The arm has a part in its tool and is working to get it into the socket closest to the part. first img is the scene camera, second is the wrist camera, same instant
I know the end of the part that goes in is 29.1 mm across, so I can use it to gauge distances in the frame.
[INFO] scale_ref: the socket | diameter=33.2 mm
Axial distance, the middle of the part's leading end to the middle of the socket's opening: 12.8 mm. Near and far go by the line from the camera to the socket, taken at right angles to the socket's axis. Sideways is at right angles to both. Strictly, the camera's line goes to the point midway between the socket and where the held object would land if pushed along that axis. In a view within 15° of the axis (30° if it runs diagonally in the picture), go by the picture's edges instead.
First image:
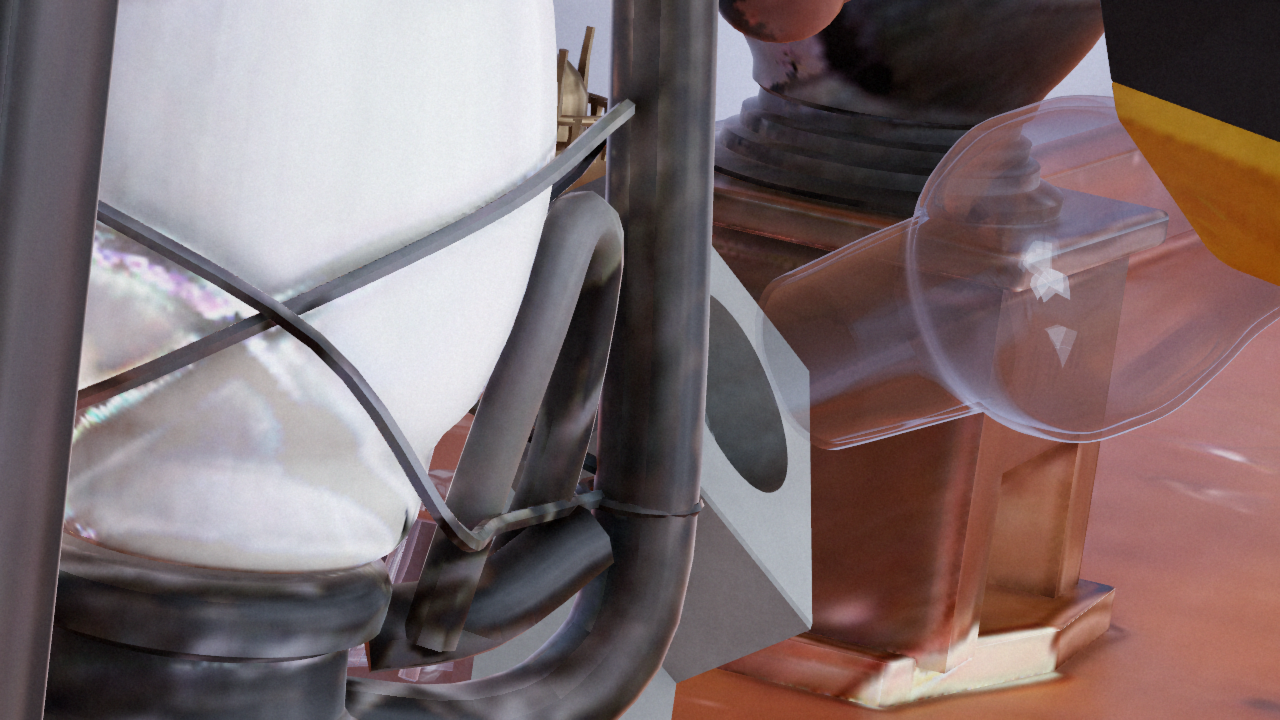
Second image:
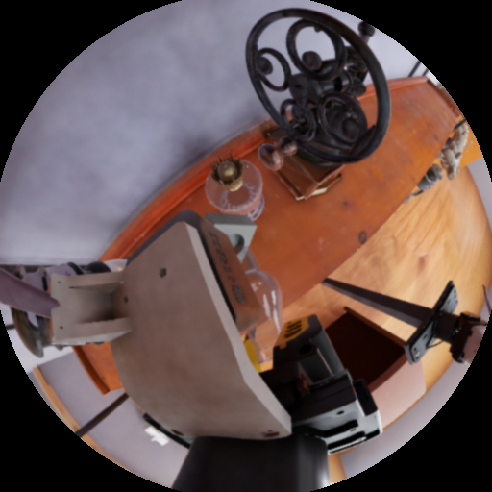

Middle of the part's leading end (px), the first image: [812, 361]
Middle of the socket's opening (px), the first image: [733, 390]
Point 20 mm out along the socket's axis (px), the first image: [848, 341]
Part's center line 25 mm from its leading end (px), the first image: [944, 315]
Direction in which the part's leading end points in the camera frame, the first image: [-0.76, 0.28, 0.59]
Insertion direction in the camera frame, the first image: [-0.86, 0.37, 0.36]
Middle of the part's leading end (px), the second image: [238, 253]
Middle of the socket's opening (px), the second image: [231, 247]
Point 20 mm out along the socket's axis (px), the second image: [239, 258]
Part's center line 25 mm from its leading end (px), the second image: [245, 274]
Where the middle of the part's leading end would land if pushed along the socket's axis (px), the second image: [232, 246]
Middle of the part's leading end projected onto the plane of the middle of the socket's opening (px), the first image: [739, 392]
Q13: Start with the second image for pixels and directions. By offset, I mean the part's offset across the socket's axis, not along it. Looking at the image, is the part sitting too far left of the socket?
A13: No
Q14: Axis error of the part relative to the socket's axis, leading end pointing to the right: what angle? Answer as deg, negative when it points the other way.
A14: 14.7
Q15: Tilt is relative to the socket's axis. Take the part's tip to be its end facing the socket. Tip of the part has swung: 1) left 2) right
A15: 2
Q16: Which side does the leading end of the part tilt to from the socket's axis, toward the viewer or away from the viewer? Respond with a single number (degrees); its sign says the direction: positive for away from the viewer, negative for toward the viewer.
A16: -4.5
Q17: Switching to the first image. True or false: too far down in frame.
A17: True
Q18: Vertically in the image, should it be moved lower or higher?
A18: Higher
